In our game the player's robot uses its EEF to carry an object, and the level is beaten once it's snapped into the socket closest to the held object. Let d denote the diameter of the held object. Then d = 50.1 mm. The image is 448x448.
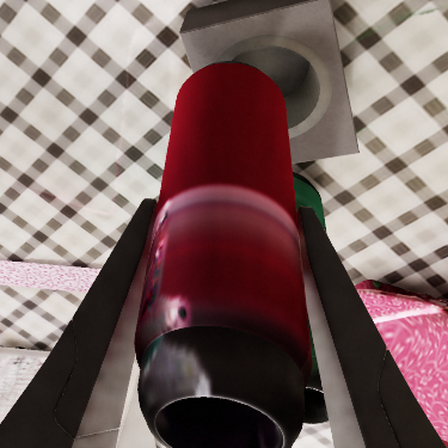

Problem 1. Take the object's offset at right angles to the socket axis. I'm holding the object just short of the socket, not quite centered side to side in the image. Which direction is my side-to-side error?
Leftward.
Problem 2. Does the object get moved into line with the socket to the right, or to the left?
right
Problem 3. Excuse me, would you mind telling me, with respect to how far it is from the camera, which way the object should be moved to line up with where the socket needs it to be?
Farther from the camera
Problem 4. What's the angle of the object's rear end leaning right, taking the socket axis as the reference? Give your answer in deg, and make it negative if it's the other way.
0
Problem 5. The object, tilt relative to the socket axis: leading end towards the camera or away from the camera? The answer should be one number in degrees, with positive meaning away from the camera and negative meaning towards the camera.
-1
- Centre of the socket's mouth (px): [268, 91]
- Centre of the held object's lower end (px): [230, 101]
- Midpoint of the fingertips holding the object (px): [230, 205]
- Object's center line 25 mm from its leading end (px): [228, 135]
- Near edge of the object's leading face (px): [227, 59]
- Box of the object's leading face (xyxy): [183, 60, 277, 140]
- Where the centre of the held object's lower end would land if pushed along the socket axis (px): [230, 81]
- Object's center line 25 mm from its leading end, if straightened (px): [228, 135]
